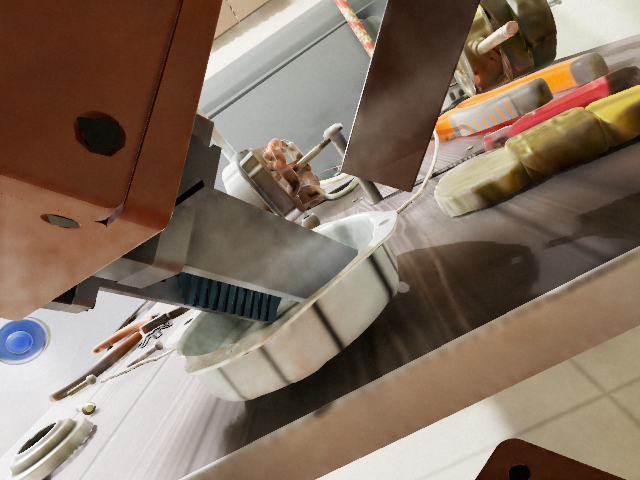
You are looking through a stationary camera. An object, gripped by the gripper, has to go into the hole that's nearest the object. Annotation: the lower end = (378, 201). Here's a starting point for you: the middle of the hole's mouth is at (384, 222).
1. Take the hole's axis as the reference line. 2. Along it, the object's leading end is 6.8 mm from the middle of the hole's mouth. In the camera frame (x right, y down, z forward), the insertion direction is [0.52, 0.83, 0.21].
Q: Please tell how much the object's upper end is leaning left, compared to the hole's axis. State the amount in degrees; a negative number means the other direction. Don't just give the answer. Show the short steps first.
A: Lower end at (378, 201)
30 mm back along its center line: (330, 127)
If it were straight, that would be at (334, 125)
The difference has a component of 4.7 px left
At about 3.05 px/mm, that's 4.7 / 3.05 = 1.5 mm
Its upper end leans asin(1.5 / 30) = 3° that way, so its lower end points right
Answer: 3
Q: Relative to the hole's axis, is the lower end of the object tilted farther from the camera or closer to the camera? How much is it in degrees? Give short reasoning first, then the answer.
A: If it were straight, the object would be seen about 78° from end-on
It's seen about 79° from end-on
Its upper end leans 79 - 78 = 1° farther from the camera, so its lower end points closer to the camera
Answer: Closer, 1°
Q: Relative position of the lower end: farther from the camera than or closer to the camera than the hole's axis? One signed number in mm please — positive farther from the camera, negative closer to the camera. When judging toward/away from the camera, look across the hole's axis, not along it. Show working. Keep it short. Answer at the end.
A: Lower end at (378, 201), hole at (384, 222)
Gap along the axis ≈ 6.8 mm
Pushed straight in, it lands at (388, 218)
Its miss has a component of 1.7 px farther from the camera
Scale that way ≈ 0.73 px/mm
Offset = 1.7 / 0.73 = 2.3 mm
Answer: 2.3
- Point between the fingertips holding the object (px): (377, 173)
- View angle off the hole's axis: 75°
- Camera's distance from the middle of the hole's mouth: 14.1 cm
